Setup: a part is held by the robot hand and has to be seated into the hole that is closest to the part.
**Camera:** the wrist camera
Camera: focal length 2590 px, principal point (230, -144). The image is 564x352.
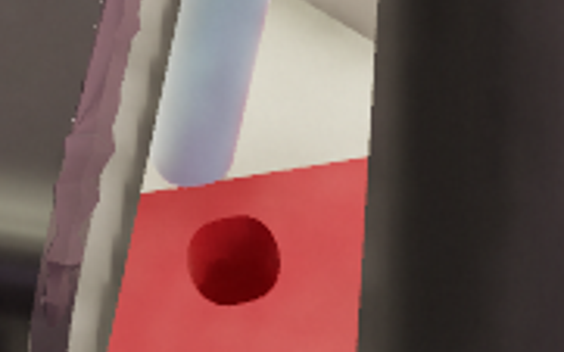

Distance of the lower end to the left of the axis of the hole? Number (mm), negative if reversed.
+2.3
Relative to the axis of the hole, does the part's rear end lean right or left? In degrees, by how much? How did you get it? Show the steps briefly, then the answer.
Lower end at (191, 151)
30 mm back along its center line: (214, 33)
If it were straight, that would be at (168, 14)
The difference has a component of 42.1 px right
At about 12.6 px/mm, that's 42.1 / 12.6 = 3.3 mm
Its rear end leans asin(3.3 / 30) = 6° that way, so its lower end points left
So: Right, 6°
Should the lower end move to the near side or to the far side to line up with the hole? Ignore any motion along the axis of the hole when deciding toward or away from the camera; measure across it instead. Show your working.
Lower end at (191, 151), hole at (233, 260)
Gap along the axis ≈ 9.7 mm
Pushed straight in, it lands at (197, 189)
Its miss has a component of 75.7 px to the far side
Scale that way ≈ 10.28 px/mm
Offset = 75.7 / 10.28 = 7.4 mm
So: Near side
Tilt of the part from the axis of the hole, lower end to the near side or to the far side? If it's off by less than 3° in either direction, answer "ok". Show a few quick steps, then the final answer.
Lower end at (191, 151)
30 mm back along its center line: (214, 33)
If it were straight, that would be at (168, 14)
The difference has a component of 24.1 px to the near side
At about 11.51 px/mm, that's 24.1 / 11.51 = 2.1 mm
Its rear end leans asin(2.1 / 30) = 4° that way, so its lower end points to the far side
So: Far side
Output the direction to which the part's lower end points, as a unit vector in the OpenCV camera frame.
[-0.07, 0.42, 0.91]
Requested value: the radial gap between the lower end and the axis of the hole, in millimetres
7.7 mm
